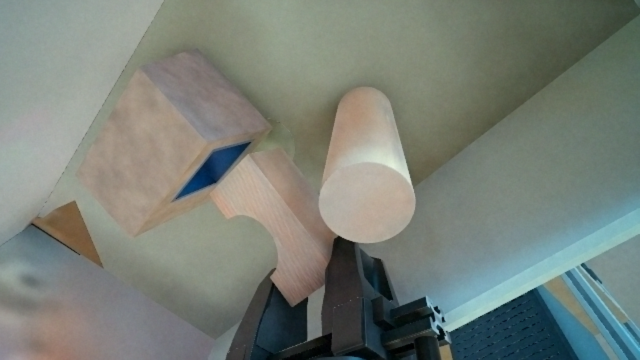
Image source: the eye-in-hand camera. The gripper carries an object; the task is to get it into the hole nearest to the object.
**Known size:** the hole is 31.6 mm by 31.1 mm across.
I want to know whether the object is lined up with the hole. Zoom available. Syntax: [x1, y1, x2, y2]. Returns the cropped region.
[130, 40, 430, 340]
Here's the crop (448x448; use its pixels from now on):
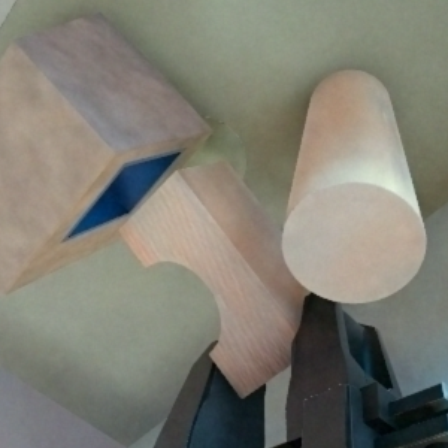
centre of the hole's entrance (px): [127, 192]
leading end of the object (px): [174, 193]
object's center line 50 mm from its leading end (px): [273, 323]
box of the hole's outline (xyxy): [67, 151, 181, 238]
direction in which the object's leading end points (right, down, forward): [-0.62, -0.78, 0.10]
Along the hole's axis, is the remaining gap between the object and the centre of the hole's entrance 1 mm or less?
no
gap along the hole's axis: 10 mm
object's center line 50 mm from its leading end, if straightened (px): [283, 313]
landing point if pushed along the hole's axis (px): [152, 169]
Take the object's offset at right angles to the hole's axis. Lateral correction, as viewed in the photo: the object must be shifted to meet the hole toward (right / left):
Left
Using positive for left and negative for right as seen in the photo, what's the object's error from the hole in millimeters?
-10 mm
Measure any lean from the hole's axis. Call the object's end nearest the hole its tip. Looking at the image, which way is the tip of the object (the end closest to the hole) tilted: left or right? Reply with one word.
right
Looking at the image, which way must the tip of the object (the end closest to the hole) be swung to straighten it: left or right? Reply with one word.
left
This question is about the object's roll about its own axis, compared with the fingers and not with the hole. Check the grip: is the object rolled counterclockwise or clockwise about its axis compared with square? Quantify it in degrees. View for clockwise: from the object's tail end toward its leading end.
clockwise, 2.0°
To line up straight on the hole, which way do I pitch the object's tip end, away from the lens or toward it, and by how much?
Toward the lens, 2.2°
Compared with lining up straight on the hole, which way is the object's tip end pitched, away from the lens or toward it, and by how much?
Away from the lens, 2.2°
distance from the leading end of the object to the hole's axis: 11 mm
